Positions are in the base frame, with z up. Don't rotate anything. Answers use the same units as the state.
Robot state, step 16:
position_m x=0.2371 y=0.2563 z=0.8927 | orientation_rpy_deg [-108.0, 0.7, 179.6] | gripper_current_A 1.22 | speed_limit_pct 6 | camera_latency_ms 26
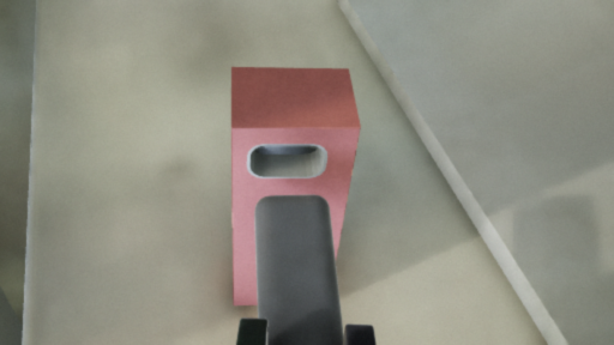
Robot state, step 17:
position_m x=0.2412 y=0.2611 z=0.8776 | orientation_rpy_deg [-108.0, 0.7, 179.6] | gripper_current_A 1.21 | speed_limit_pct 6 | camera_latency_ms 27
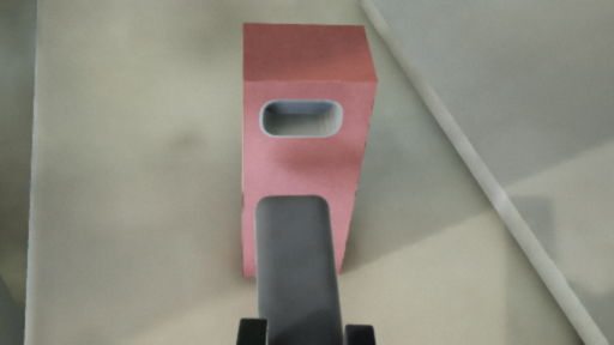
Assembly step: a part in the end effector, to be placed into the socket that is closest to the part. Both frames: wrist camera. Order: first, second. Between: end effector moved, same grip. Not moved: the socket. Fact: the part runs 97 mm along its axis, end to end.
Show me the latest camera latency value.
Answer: 27 ms
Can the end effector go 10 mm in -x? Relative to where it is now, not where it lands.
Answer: x=-0.0100 y=0.0000 z=0.0000
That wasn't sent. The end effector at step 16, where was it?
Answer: x=0.2371 y=0.2563 z=0.8927
